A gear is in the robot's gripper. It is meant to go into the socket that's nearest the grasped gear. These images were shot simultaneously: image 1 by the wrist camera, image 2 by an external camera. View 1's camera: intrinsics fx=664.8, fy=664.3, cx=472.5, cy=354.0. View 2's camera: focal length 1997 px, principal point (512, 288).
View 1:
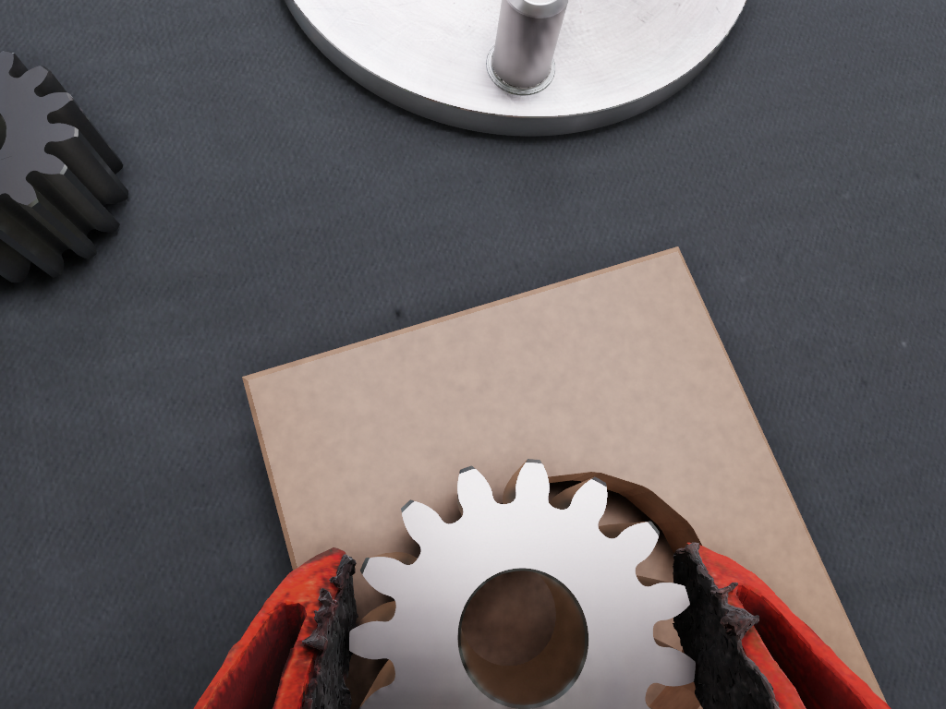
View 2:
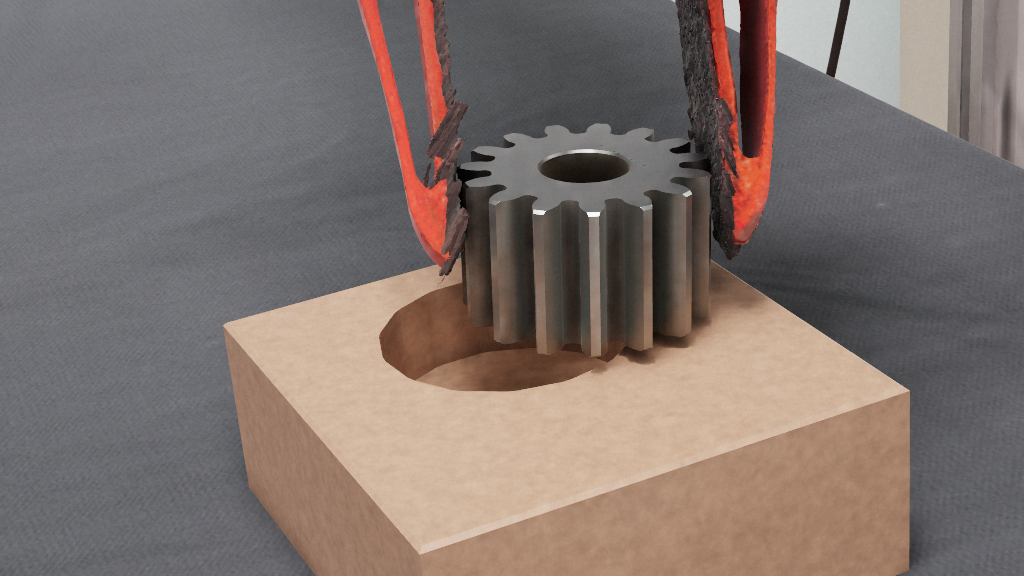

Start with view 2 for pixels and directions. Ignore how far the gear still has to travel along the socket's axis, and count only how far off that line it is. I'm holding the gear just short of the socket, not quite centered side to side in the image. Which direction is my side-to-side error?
Rightward.

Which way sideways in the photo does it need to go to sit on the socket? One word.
left

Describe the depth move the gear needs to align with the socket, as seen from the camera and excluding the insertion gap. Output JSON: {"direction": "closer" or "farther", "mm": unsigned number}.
{"direction": "closer", "mm": 1.6}

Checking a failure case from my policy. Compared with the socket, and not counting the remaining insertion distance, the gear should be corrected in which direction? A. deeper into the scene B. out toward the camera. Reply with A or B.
B

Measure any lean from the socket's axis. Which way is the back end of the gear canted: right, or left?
It's canted right.

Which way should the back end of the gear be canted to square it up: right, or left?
It should be canted left.

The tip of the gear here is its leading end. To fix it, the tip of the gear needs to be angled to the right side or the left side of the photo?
It needs to be angled to the right side.
